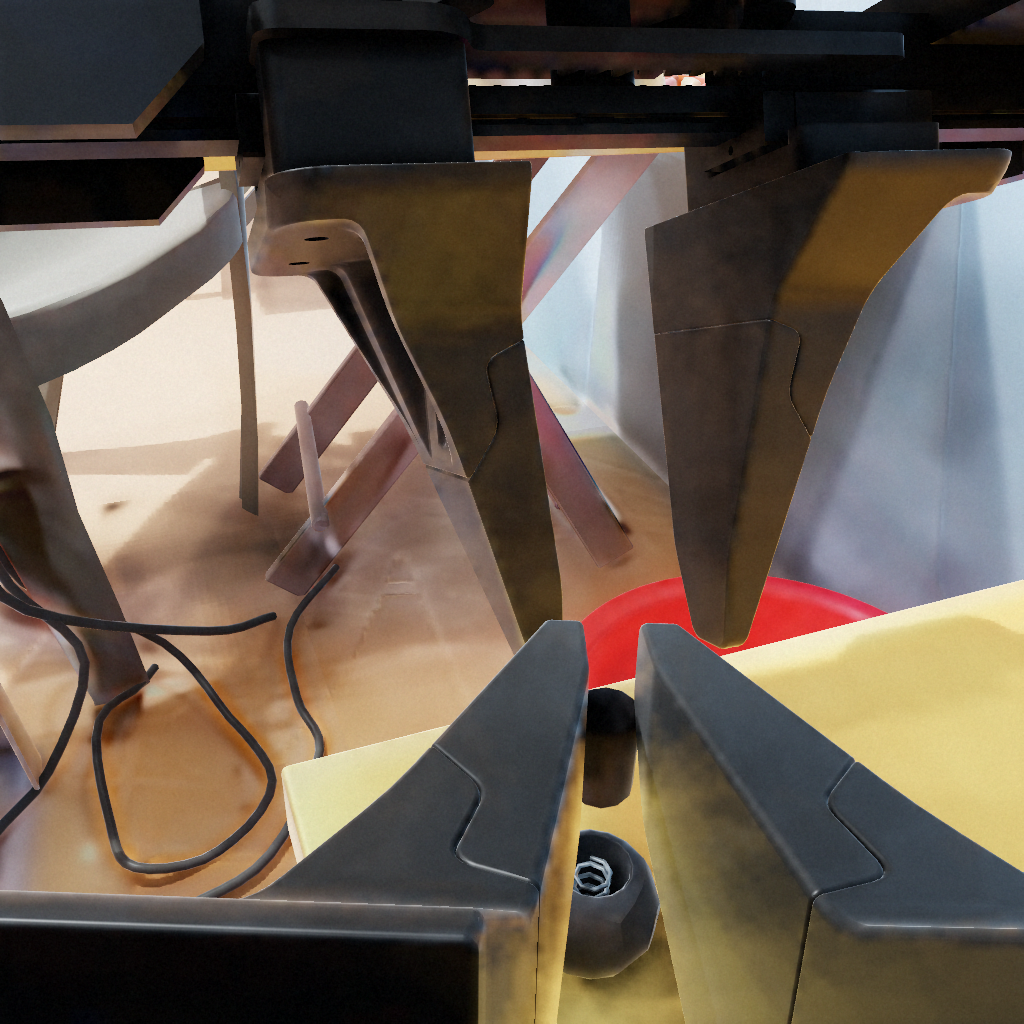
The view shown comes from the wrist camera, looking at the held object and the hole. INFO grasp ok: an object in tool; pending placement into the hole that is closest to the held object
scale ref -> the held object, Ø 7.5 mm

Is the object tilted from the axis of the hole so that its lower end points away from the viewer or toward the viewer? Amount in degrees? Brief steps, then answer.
Lower end at (599, 783)
10 mm back along its center line: (605, 725)
If it were straight, that would be at (606, 721)
The difference has a component of 4.1 px toward the viewer
At about 6.13 px/mm, that's 4.1 / 6.13 = 0.7 mm
Its rear end leans asin(0.7 / 10) = 4° that way, so its lower end points away from the viewer
Final answer: away, 4°
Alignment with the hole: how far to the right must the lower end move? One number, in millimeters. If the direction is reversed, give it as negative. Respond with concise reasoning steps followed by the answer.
Lower end at (599, 783), hole at (594, 864)
Gap along the axis ≈ 13.7 mm
Pushed straight in, it lands at (591, 861)
Its miss has a component of 2.7 px to the left
Scale that way ≈ 8.0 px/mm
Offset = 2.7 / 8.0 = 0.3 mm
Final answer: 0.3
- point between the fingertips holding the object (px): (602, 666)
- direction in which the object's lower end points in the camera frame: [-0.01, 0.82, 0.57]
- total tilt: 4°
